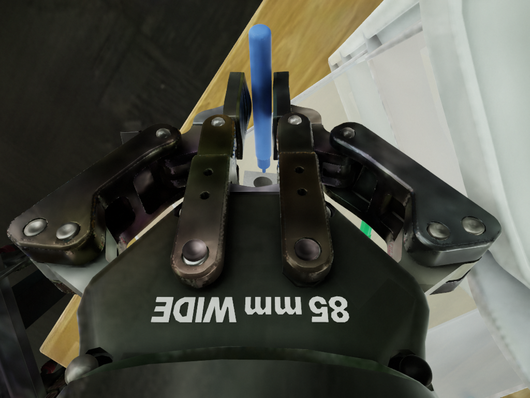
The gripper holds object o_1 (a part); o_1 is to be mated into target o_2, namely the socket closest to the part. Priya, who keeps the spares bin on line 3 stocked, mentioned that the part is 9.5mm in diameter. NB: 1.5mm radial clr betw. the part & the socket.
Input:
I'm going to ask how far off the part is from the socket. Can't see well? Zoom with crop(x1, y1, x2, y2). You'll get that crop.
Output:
crop(210, 130, 310, 230)
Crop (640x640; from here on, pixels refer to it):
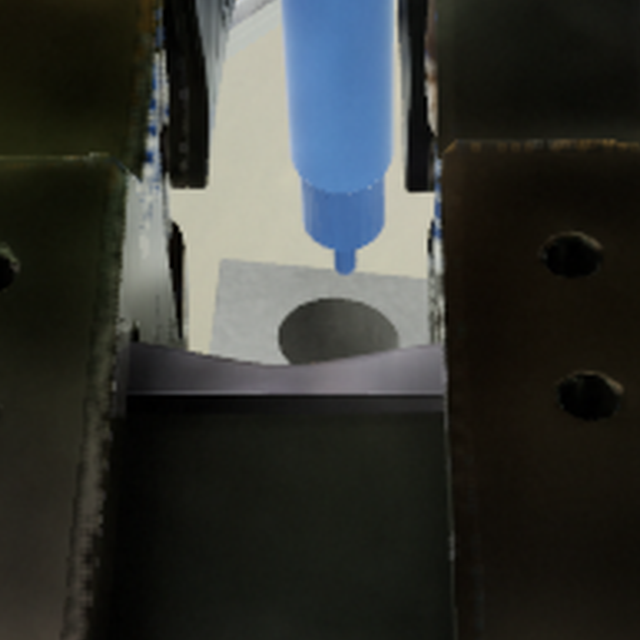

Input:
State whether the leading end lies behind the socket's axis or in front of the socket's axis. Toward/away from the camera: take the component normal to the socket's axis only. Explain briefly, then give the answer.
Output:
Leading end at [345, 269], socket at [339, 340]
Gap along the axis ≈ 7.2 mm
Pushed straight in, it lands at [338, 321]
Its miss has a component of 19.2 px away from the viewer
Scale that way ≈ 6.84 px/mm
Offset = 19.2 / 6.84 = 2.8 mm
Answer: behind

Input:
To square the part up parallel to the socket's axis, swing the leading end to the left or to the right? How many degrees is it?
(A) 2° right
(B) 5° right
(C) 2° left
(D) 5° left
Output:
D

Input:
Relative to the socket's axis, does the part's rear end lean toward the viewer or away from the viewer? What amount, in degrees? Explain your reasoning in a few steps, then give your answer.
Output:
If it were straight, the part would be seen about 47° from end-on
It's seen about 33° from end-on
Its rear end leans 47 - 33 = 14° toward the viewer, so its leading end points away from the viewer
Answer: 14° toward

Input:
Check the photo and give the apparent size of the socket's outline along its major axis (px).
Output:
123

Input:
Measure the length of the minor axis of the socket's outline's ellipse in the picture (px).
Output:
86

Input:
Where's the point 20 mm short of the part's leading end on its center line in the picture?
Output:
[341, 152]

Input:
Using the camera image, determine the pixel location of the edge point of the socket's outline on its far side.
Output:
[344, 298]

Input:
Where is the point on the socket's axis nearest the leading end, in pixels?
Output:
[345, 289]
